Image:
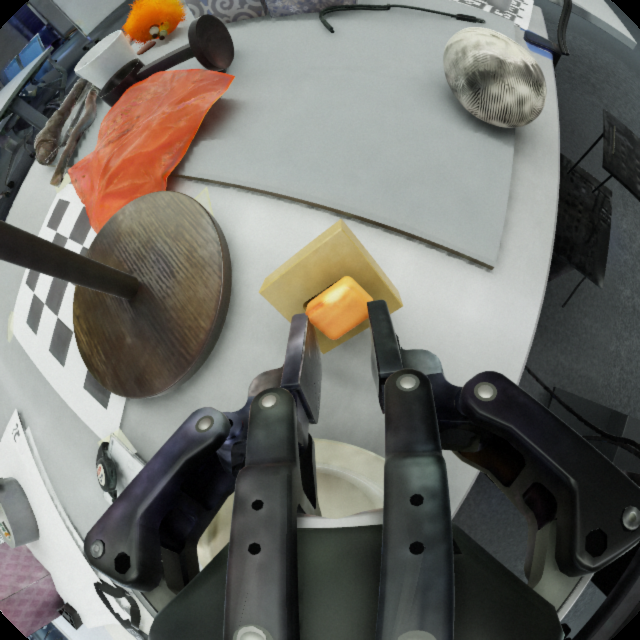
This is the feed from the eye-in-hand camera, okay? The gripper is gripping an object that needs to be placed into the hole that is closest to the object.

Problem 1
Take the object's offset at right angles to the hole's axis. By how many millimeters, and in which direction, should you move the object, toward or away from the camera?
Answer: 5 mm away from the camera

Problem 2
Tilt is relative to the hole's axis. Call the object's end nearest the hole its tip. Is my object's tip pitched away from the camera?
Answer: Yes.

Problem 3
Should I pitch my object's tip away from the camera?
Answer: No.

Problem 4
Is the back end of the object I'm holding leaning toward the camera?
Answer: Yes.
